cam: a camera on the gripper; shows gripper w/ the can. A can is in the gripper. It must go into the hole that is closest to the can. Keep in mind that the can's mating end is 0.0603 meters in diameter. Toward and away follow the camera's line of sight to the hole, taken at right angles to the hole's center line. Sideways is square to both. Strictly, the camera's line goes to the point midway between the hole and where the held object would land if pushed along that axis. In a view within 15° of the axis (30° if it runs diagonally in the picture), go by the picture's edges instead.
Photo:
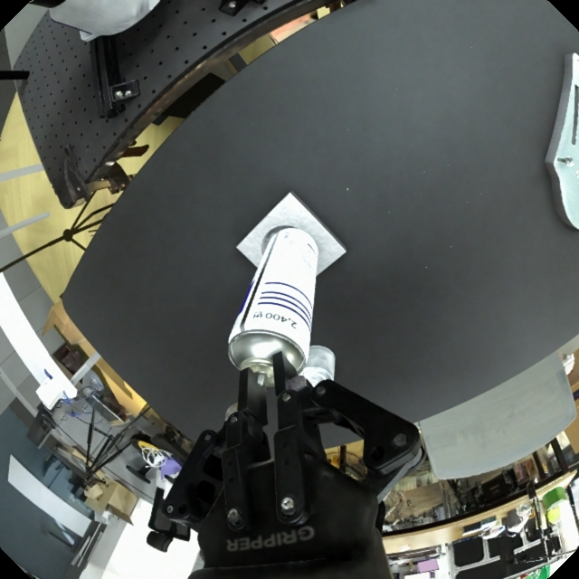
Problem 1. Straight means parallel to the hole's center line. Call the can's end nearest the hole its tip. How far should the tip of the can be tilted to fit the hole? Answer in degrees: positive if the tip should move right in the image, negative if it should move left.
+6°

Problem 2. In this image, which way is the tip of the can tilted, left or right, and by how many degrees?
Left, 6 degrees

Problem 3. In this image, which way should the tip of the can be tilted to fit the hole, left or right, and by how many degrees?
Right, 6 degrees

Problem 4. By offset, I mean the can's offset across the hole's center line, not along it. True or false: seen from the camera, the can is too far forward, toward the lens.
True

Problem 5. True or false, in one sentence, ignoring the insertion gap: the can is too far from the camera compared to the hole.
False, it is not too far from the camera.

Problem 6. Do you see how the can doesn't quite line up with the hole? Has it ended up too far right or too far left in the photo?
It's ended up too far right.

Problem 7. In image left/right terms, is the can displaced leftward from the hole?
No

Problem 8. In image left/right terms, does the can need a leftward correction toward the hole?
Yes

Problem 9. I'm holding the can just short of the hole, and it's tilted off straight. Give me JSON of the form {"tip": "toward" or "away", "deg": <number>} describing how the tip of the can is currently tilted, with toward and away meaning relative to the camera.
{"tip": "toward", "deg": 7}
